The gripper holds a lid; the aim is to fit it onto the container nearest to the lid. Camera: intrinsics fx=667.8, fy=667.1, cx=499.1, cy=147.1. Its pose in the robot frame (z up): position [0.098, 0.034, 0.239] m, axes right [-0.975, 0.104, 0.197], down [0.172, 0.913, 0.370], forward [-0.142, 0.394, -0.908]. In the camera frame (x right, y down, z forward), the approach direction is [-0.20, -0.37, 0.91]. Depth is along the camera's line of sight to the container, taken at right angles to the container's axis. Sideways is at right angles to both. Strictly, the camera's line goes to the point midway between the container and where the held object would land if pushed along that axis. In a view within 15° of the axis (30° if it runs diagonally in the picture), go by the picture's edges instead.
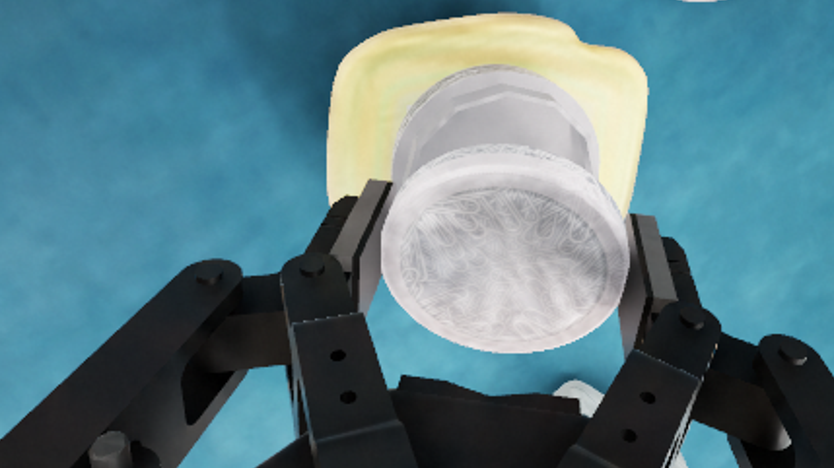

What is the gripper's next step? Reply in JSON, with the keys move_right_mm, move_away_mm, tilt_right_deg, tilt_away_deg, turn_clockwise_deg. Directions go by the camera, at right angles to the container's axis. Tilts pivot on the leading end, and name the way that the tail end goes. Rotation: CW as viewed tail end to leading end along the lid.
{"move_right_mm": 6.2, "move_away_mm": -5.8, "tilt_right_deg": 19, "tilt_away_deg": -4, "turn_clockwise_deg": 0}
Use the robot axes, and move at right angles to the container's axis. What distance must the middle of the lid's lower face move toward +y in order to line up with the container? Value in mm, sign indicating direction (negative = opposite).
-7.2
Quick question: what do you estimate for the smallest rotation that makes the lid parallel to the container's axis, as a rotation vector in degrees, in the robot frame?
[9, -17, 0]
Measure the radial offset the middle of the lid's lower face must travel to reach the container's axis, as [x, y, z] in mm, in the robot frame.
[-4.5, -7.2, 0.0]
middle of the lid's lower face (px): (505, 244)
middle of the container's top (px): (504, 186)
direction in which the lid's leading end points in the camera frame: [0.08, -0.54, 0.84]
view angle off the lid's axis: 41°
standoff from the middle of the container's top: 18.7 mm
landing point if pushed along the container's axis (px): (492, 211)
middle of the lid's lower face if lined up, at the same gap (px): (519, 217)
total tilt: 19°
